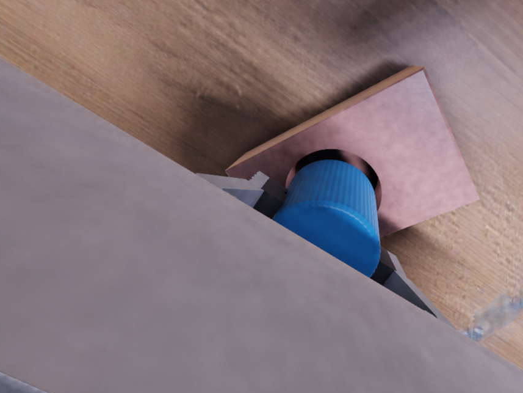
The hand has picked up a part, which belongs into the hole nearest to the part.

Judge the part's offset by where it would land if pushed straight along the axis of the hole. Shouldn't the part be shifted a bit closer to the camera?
Yes
